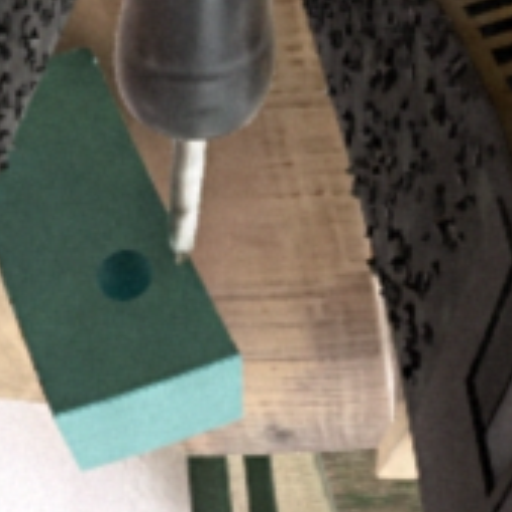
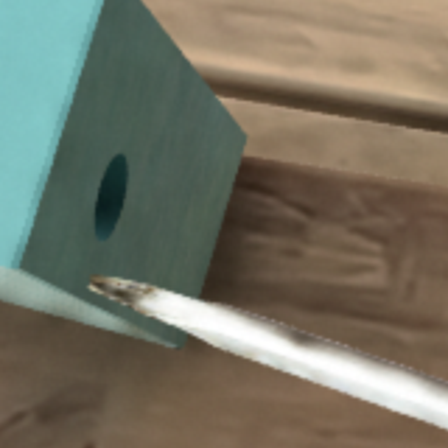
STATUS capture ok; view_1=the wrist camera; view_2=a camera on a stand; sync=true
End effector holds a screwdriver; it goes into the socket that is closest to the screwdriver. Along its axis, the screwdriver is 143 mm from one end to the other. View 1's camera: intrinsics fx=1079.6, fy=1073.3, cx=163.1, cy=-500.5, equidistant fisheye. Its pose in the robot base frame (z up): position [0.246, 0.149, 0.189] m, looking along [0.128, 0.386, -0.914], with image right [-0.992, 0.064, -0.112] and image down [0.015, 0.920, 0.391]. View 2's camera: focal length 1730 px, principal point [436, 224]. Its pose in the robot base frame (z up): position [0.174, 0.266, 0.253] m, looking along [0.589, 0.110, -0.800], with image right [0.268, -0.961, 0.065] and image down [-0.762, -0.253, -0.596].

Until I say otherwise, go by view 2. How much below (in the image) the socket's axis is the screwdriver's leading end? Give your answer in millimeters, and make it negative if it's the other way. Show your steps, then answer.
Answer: Leading end at [89, 280], socket at [111, 197]
Gap along the axis ≈ 0.8 mm
Pushed straight in, it lands at [82, 278]
Its miss has a component of 85.3 px toward the bottom of the picture
Scale that way ≈ 9.74 px/mm
Offset = 85.3 / 9.74 = 8.8 mm
Final answer: +8.8
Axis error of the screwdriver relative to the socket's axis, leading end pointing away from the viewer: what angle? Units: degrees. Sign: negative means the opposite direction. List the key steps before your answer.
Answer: Leading end at [89, 280]
30 mm back along its center line: [361, 377]
If it were straight, that would be at [371, 357]
The difference has a component of 2.6 px toward the viewer
At about 1.32 px/mm, that's 2.6 / 1.32 = 2.0 mm
Its rear end leans asin(2.0 / 30) = 4° that way, so its leading end points away from the viewer
Final answer: +4
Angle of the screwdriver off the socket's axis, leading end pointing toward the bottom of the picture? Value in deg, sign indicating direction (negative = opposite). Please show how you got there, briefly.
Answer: Leading end at [89, 280]
30 mm back along its center line: [361, 377]
If it were straight, that would be at [371, 357]
The difference has a component of 21.1 px toward the bottom of the picture
At about 10.09 px/mm, that's 21.1 / 10.09 = 2.1 mm
Its rear end leans asin(2.1 / 30) = 4° that way, so its leading end points toward the top of the picture
Final answer: -4
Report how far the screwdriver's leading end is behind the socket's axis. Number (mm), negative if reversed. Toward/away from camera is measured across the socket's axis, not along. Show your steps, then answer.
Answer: View 2: leading end at [89, 280], socket at [111, 197]
View 1: leading end at [179, 261], socket at [124, 275]
Let g be the gap along the axis, d the offset away from view 2's camera, and s the offset downward in view 2
s ≈ 8.8 mm
In view 2 it looks 0.1 mm out along the axis: 0.96 g + 0.29 d - 0.01 s = 0.1
In view 1 it looks 0.5 mm out along the axis: 0.45 g + 0.87 d + 0.23 s = 0.5
Solving: g = 0.9 mm, d = -2.2 mm
Final answer: -2.2
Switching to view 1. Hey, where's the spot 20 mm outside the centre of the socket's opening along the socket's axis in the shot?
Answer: [112, 220]
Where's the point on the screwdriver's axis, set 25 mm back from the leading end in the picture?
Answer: [186, 193]
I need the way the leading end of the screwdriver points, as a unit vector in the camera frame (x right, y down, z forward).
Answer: [-0.03, 0.91, 0.41]
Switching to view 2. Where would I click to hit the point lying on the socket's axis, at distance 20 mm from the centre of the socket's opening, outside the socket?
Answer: [295, 247]
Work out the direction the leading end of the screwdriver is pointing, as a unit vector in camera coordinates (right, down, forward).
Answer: [-0.93, -0.31, 0.18]
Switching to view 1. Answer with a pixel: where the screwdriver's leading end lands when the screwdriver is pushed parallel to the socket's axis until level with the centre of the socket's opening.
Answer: [179, 264]
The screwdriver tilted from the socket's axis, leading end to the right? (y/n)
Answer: No
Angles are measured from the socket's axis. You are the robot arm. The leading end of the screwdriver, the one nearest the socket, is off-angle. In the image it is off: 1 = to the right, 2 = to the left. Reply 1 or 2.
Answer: 2
